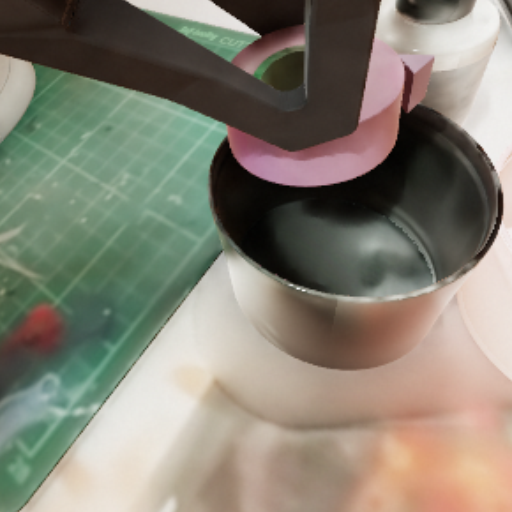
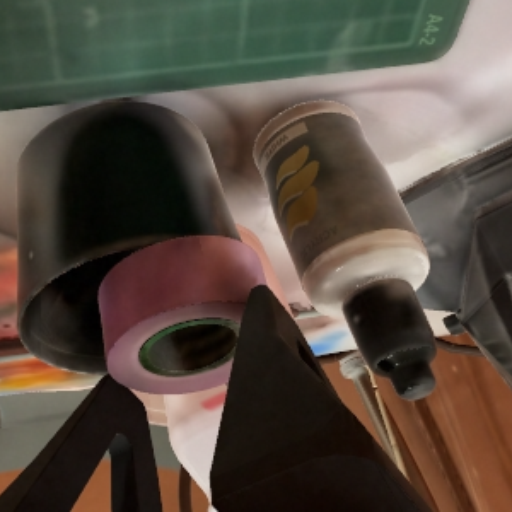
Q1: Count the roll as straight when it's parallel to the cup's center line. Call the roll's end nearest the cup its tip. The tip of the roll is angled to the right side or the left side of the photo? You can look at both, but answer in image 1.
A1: It is angled to the right side.
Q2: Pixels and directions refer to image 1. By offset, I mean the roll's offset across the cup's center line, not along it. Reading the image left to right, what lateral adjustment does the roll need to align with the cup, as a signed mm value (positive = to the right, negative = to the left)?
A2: +8.7 mm
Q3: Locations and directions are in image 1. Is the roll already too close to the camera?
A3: No
